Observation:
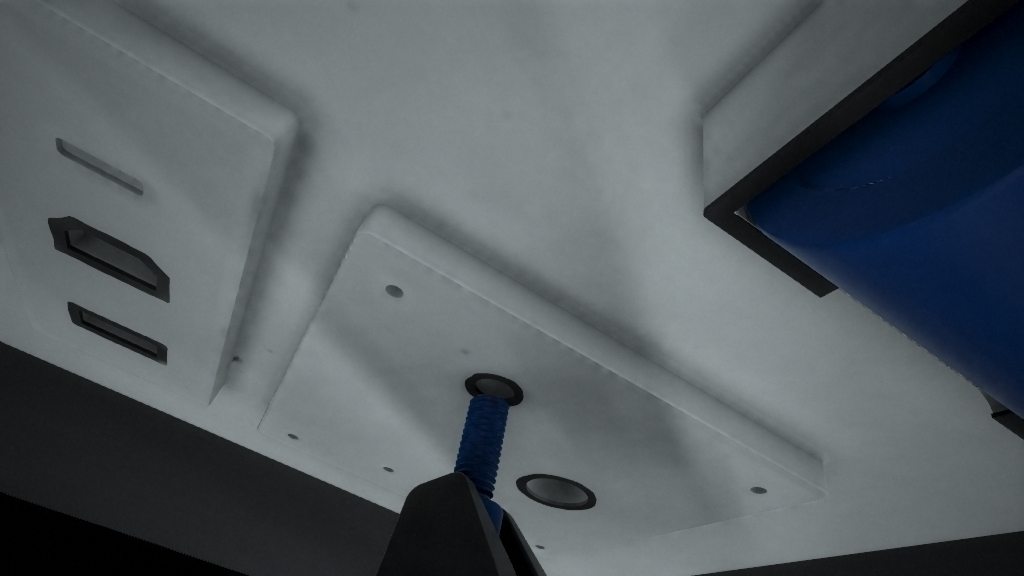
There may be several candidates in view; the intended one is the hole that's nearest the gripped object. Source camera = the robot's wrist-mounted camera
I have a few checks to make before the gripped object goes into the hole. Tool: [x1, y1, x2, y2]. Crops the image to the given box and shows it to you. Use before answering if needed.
[440, 350, 580, 490]
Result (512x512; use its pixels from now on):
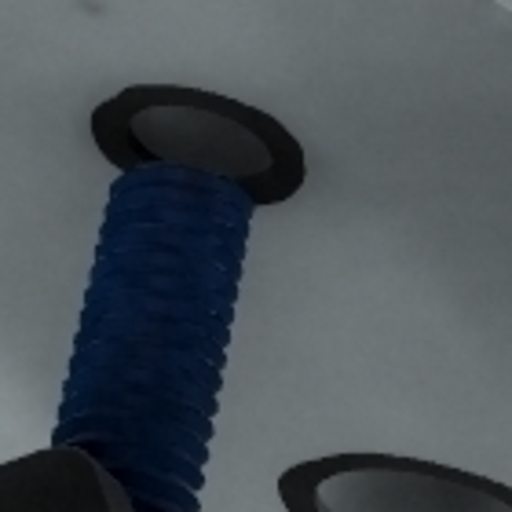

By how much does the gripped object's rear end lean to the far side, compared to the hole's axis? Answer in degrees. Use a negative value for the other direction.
1

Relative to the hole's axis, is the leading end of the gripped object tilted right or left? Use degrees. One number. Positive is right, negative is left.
-4

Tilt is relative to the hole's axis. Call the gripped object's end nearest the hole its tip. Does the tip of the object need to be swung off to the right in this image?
Yes.

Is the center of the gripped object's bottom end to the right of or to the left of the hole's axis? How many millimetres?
0.1 mm left
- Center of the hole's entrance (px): (198, 149)
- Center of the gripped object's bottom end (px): (182, 196)
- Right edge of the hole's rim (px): (272, 171)
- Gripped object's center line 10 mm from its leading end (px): (145, 363)
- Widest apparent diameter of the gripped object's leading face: 146 px
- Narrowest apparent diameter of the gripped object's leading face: 69 px
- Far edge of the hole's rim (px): (187, 185)
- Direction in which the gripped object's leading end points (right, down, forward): [0.17, -0.75, 0.64]
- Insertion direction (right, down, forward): [0.23, -0.72, 0.65]
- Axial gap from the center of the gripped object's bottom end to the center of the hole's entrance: 3.4 mm
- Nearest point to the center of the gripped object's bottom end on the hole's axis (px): (183, 201)
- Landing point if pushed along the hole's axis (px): (198, 144)
